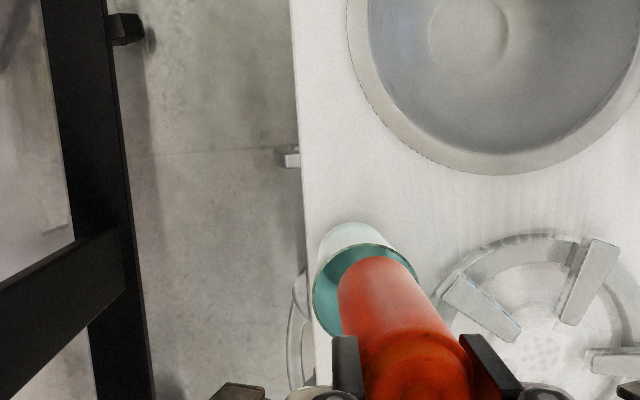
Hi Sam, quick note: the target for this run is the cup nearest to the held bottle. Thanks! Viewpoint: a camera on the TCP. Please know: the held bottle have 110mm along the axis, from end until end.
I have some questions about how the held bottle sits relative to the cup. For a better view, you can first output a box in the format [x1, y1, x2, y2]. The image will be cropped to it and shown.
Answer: [240, 110, 530, 400]
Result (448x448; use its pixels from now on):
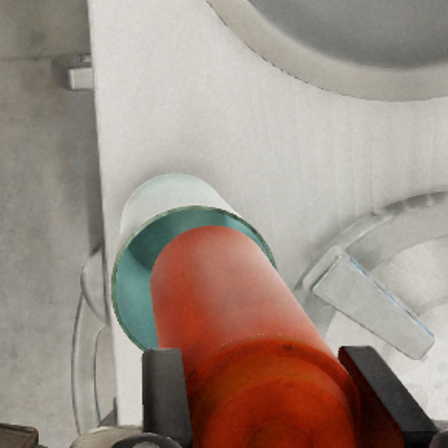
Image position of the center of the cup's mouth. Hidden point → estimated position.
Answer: (194, 288)
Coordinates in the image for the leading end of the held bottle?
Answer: (210, 283)
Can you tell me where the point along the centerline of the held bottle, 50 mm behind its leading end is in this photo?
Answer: (239, 356)
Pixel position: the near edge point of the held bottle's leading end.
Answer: (191, 227)
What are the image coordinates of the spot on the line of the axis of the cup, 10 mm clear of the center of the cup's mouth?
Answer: (198, 300)
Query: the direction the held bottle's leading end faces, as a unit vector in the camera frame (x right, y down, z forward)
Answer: [-0.03, -0.15, 0.99]
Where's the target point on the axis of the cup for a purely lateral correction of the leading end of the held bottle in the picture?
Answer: (195, 289)
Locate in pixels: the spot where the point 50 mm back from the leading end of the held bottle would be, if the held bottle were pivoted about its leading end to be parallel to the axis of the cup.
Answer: (239, 358)
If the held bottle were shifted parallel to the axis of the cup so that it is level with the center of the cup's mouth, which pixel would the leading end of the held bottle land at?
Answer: (210, 282)
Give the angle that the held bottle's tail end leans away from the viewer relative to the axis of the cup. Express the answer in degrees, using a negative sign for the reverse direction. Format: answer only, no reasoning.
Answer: -0.7
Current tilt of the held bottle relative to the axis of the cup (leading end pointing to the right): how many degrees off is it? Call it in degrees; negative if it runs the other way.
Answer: -0.3
